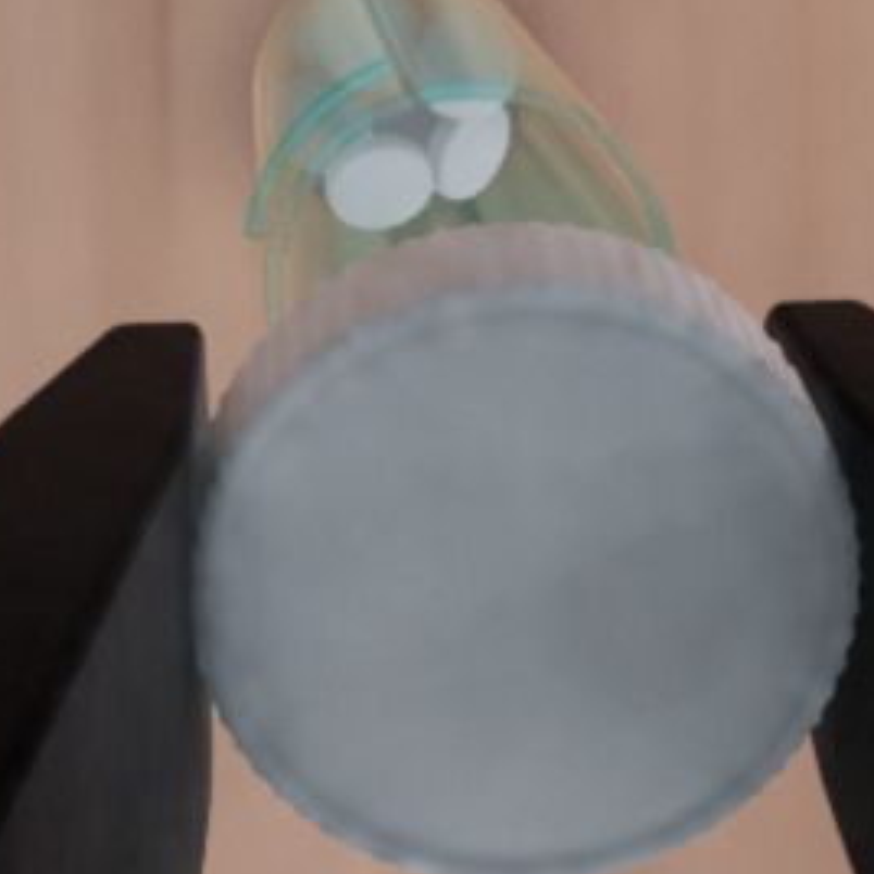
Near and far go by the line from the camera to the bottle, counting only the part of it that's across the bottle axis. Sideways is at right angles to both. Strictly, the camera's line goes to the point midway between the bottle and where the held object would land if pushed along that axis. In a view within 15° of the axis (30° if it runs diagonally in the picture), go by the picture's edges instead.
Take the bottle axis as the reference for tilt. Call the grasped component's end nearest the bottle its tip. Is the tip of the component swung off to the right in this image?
Yes.
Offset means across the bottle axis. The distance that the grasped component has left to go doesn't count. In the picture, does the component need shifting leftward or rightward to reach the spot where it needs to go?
It needs shifting rightward.
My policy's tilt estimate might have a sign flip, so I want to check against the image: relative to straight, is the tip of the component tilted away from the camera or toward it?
The tip is tilted toward the camera.
